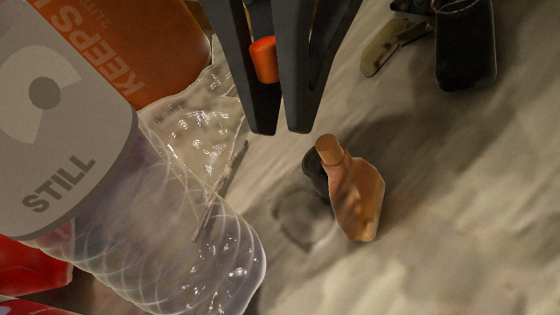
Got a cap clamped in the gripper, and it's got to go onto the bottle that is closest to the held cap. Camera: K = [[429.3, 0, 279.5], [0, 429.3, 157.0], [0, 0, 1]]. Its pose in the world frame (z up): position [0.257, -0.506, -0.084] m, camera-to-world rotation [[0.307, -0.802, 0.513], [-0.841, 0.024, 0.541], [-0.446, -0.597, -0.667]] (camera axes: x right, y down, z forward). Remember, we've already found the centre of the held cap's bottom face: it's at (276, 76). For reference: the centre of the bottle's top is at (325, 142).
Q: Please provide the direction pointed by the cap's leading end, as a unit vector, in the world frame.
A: [-0.30, 0.05, -0.95]
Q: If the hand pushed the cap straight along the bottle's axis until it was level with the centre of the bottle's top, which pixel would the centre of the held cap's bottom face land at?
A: (314, 138)
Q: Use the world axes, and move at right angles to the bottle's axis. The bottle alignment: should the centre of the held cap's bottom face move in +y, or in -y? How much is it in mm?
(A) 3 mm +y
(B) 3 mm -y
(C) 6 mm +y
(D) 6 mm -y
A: D
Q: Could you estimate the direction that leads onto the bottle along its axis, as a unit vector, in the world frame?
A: [0.00, 0.00, -1.00]
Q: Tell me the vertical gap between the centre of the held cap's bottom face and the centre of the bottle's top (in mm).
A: 35
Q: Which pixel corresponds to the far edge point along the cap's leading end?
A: (272, 71)
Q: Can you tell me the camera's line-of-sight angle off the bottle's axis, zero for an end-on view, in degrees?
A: 46
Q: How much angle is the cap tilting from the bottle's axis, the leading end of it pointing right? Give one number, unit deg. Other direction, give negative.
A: -13
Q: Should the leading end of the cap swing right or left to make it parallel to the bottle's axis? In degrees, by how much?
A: 13° right
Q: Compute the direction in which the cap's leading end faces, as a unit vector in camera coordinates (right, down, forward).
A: [0.29, 0.81, 0.51]
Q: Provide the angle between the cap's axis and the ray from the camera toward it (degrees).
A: 70
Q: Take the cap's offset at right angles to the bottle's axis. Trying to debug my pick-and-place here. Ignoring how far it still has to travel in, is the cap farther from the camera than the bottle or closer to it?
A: Farther
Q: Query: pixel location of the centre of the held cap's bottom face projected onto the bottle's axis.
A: (287, 79)
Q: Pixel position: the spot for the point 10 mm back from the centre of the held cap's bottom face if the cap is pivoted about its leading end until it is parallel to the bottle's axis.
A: (262, 55)
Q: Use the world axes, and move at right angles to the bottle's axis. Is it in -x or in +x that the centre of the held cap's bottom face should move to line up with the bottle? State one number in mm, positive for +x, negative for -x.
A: -3
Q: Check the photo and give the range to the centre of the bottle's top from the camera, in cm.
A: 17.5 cm
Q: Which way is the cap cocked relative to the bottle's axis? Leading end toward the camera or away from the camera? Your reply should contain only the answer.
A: toward
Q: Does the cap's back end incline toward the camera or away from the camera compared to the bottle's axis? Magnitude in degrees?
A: 12° away
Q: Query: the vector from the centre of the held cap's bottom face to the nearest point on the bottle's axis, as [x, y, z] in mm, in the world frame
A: [-2.5, -5.6, 0.0]
